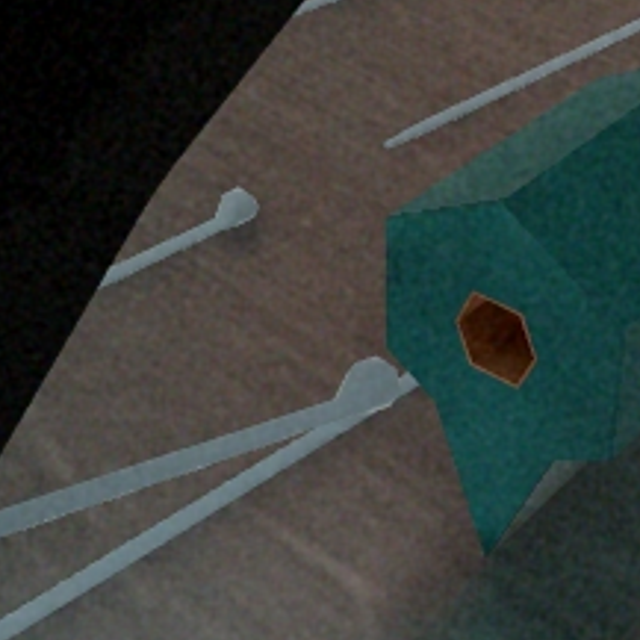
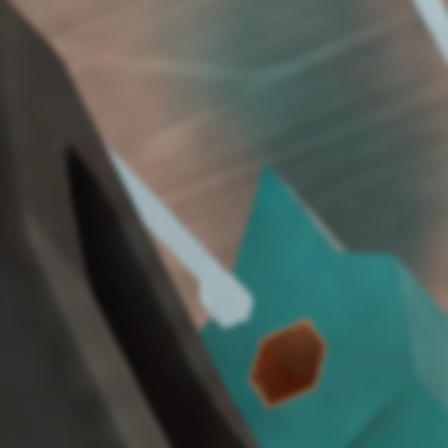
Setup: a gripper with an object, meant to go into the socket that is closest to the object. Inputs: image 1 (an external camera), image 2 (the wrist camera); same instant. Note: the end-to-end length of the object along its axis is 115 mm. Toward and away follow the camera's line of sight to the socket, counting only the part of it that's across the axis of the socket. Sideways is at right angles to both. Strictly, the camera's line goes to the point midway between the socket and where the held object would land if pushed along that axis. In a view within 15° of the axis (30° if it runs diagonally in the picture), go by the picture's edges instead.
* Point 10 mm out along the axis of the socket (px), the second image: (237, 312)
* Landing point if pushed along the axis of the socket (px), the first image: (481, 309)
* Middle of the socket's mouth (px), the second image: (287, 363)
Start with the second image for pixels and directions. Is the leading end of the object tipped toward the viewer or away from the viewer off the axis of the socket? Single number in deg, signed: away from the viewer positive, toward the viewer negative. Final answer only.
16
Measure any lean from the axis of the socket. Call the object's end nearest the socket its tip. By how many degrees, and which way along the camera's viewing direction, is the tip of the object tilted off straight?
16° away from the camera
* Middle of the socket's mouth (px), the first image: (495, 340)
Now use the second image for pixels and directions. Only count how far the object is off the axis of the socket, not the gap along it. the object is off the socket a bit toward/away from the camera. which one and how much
toward, 3.4 mm
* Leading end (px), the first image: (393, 377)
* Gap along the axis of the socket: 13.2 mm
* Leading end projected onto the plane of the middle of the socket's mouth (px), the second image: (304, 378)
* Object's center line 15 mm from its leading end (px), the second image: (176, 248)
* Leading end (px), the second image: (237, 310)
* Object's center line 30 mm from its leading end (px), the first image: (104, 474)
